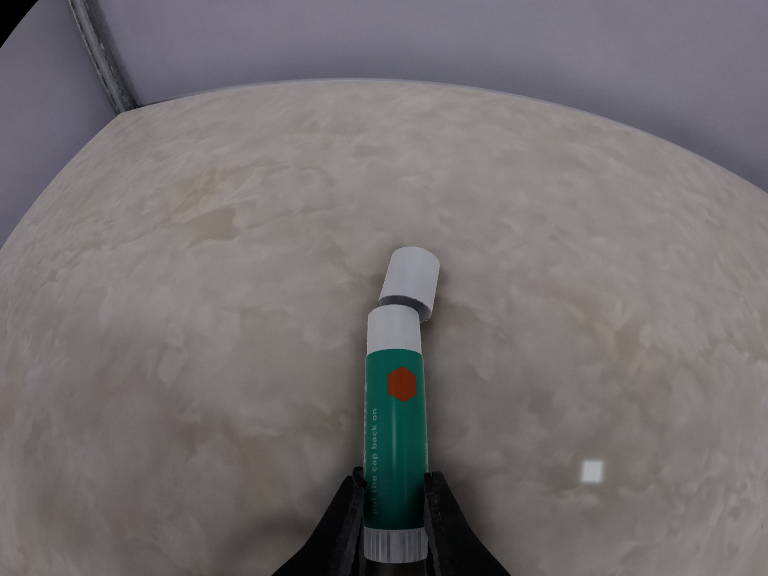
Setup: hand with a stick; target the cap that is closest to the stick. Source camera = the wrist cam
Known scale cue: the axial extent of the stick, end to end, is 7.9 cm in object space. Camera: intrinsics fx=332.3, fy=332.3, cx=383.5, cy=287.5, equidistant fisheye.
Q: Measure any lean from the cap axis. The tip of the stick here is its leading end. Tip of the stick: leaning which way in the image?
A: Left
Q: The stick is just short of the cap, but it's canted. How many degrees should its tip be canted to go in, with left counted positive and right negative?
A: -14°
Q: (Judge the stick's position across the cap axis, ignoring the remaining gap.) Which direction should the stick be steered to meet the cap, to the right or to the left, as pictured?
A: It should be steered to the right.
